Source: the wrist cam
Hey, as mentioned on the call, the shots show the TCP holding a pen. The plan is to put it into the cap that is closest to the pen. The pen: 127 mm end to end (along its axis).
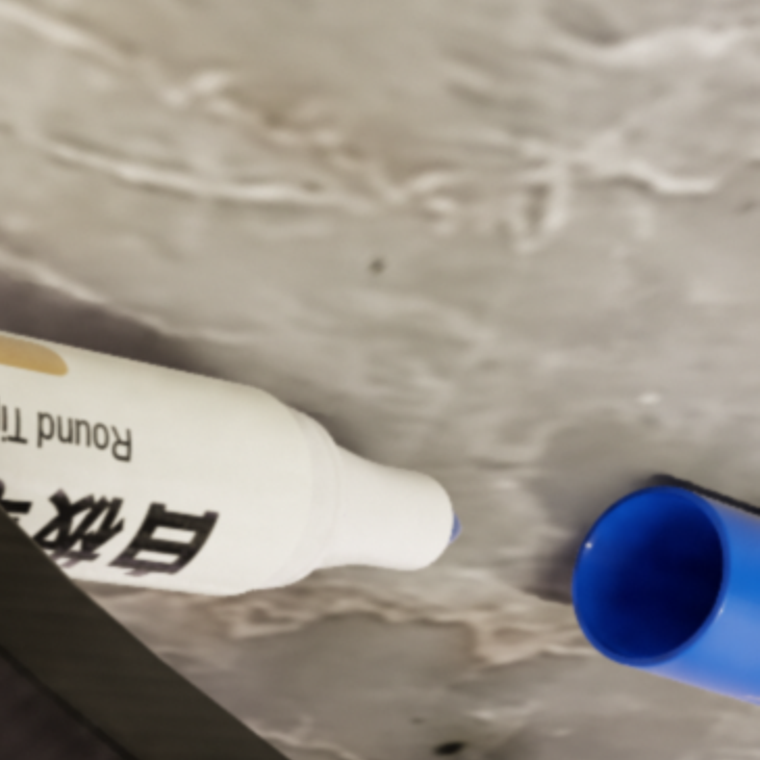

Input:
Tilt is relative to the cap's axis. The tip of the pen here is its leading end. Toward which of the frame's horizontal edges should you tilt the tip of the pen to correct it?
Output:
Toward the bottom edge

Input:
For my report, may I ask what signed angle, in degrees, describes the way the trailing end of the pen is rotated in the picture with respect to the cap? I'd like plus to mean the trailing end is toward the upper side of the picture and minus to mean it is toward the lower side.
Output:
-5°

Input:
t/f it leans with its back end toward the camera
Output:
true

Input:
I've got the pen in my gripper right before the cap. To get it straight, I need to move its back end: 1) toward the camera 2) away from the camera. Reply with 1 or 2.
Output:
2

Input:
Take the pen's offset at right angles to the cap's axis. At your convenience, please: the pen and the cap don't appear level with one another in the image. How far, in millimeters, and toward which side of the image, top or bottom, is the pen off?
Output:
Toward the bottom, 1 mm

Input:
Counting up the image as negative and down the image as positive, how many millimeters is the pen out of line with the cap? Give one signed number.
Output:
+1 mm

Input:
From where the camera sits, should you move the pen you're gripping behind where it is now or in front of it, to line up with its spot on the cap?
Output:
Behind
